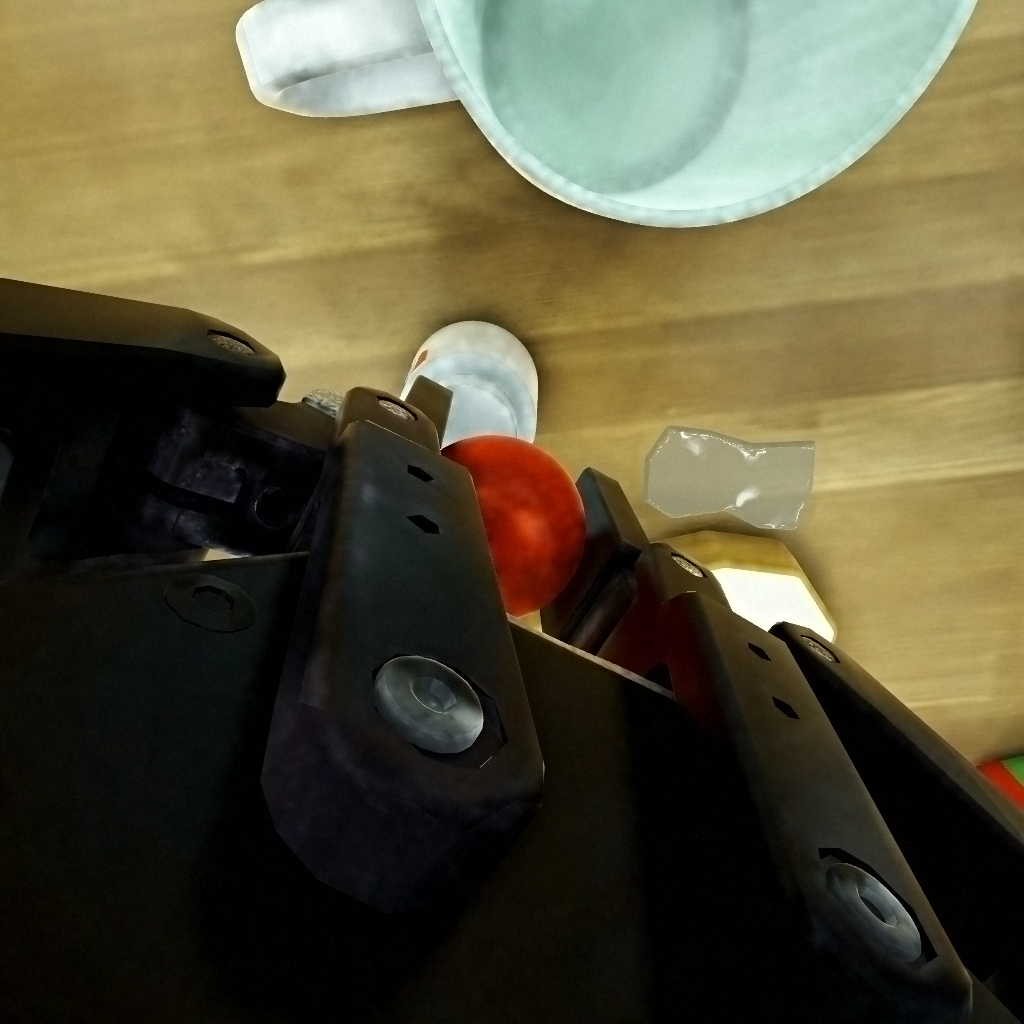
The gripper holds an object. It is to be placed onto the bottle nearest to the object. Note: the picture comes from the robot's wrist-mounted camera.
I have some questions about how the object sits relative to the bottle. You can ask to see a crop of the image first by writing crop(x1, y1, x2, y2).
crop(320, 270, 710, 660)
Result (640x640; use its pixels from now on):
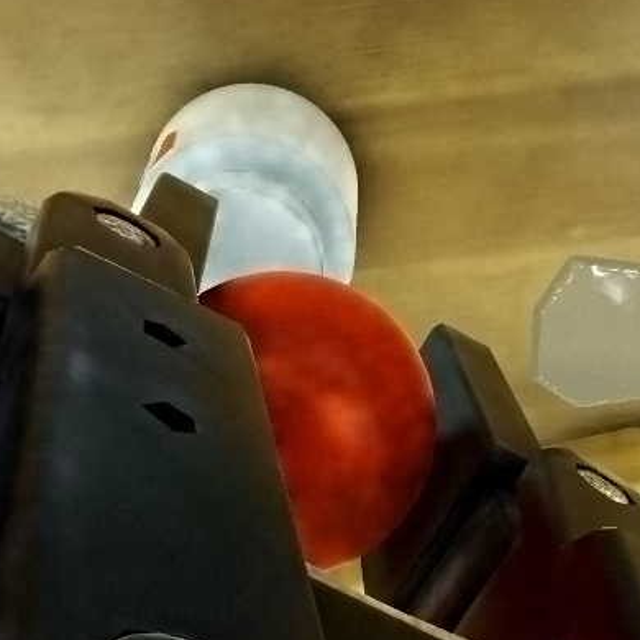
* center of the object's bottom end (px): [281, 417]
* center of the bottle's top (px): [234, 276]
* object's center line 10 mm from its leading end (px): [285, 452]
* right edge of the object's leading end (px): [429, 433]
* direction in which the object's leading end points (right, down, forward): [-0.07, -0.30, 0.95]
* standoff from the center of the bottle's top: 33.2 mm
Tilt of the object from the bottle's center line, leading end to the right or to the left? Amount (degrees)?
left, 3°
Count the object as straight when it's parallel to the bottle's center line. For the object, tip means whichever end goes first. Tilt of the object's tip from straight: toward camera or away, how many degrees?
Away, 5°
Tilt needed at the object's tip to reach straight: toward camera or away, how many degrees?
Toward, 5°
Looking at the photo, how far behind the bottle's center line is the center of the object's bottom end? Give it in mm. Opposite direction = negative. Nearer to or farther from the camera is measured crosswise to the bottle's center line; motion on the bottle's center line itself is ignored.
+3.9
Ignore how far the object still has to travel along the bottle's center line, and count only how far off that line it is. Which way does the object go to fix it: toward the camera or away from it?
Toward the camera, 3.9 mm.
